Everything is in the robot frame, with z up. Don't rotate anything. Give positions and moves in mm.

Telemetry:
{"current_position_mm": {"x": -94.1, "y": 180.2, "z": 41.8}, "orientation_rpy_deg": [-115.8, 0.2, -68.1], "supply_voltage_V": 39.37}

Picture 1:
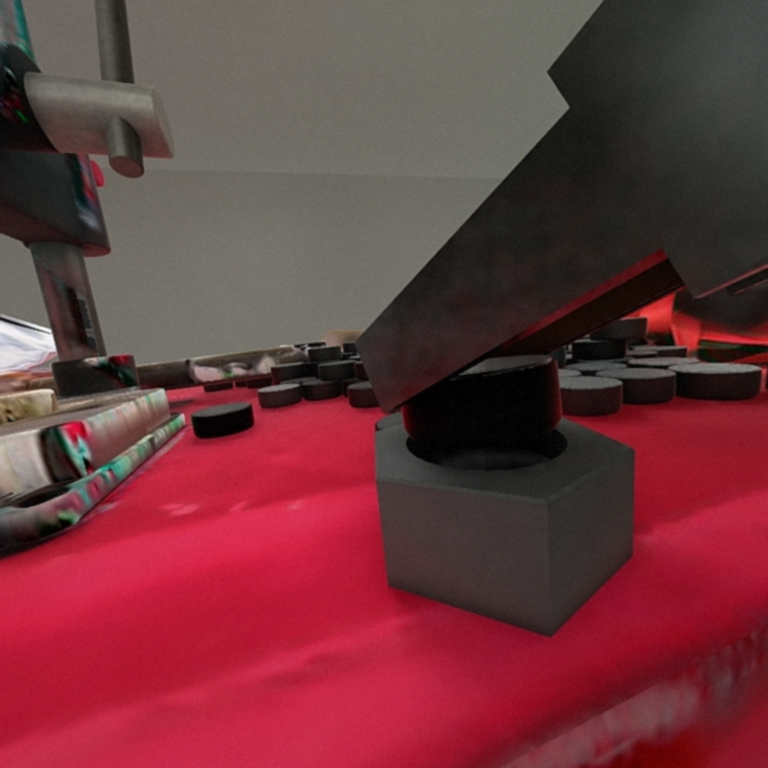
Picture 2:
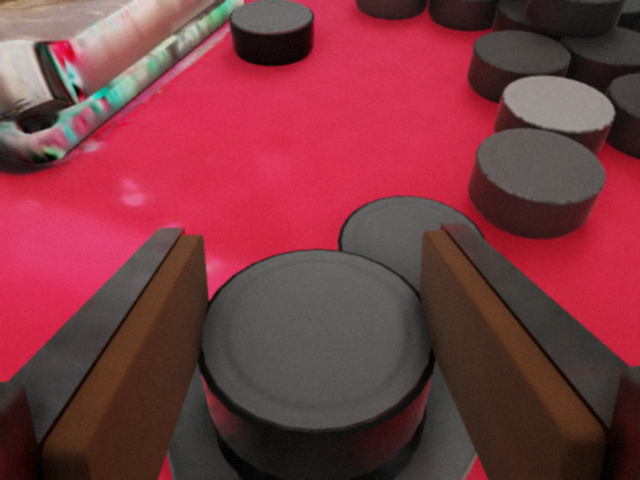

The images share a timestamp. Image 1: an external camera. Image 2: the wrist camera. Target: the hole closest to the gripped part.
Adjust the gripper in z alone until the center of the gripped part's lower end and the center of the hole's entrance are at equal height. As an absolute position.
{"x": -94.1, "y": 180.2, "z": 38.6}
